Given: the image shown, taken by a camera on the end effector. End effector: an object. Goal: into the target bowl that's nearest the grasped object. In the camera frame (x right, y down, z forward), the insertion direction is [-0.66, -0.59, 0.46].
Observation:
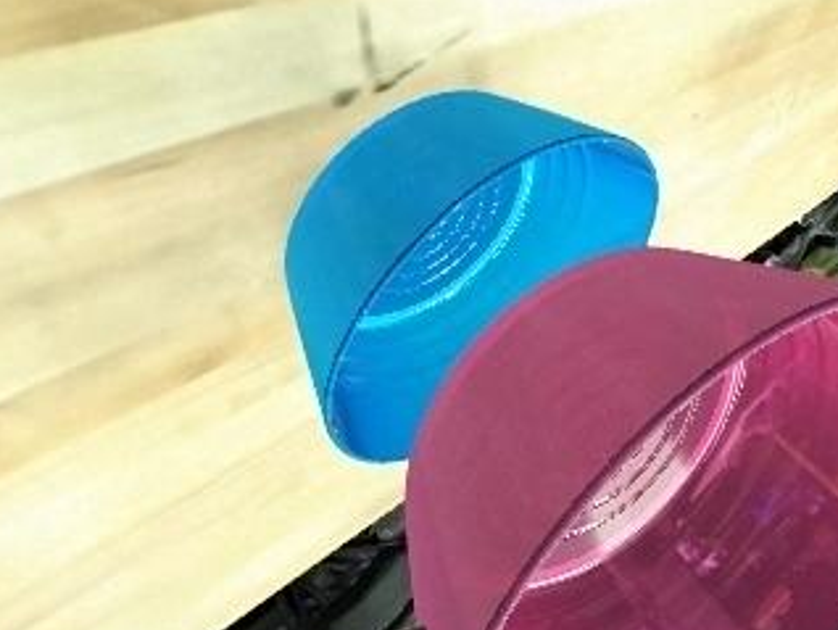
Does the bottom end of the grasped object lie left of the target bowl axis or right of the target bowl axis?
Left
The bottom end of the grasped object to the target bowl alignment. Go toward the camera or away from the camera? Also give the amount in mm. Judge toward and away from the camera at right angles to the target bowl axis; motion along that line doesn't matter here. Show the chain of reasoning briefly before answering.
Leading end at x=594, y=426, target bowl at x=515, y=312
Gap along the axis ≈ 43.9 mm
Pushed straight in, it lands at x=483, y=307
Its miss has a component of 25.3 px toward the camera
Scale that way ≈ 1.63 px/mm
Offset = 25.3 / 1.63 = 15.5 mm
Final answer: Away, 15.5 mm
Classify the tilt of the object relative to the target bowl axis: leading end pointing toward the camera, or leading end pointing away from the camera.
Away
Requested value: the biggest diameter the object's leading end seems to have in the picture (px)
409 px
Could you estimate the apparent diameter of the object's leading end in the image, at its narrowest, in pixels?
252 px
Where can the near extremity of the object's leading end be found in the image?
x=486, y=319
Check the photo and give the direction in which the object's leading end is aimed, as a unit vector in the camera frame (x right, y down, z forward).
[-0.53, -0.38, 0.76]
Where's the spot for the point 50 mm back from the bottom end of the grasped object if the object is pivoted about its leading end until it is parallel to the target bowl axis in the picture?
x=764, y=607
